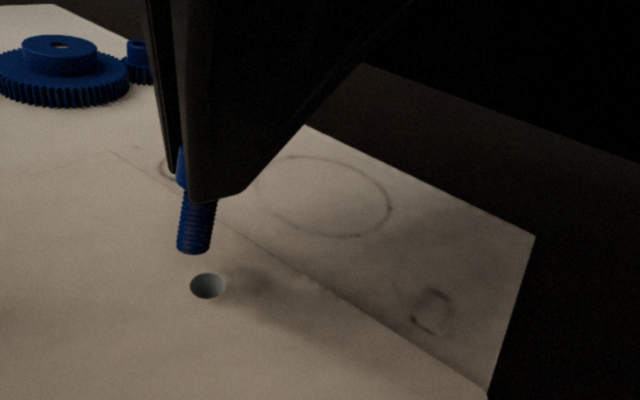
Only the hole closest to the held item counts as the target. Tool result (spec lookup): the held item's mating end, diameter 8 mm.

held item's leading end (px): (192, 246)
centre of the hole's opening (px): (207, 285)
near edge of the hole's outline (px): (207, 298)
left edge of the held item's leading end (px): (175, 244)
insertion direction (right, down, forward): [-0.20, 0.80, 0.56]
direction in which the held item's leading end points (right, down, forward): [-0.26, 0.90, 0.36]
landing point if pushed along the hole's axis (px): (191, 287)

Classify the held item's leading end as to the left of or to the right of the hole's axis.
left

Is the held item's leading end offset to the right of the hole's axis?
no

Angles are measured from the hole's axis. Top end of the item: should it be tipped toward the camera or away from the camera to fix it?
toward

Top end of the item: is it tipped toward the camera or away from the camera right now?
away

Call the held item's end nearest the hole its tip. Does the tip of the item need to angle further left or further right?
Further right

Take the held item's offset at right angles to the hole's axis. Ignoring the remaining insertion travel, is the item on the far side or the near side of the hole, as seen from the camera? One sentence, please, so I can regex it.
It is on the near side.

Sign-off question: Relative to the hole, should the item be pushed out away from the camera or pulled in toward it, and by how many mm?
Out away from the camera, 1.0 mm
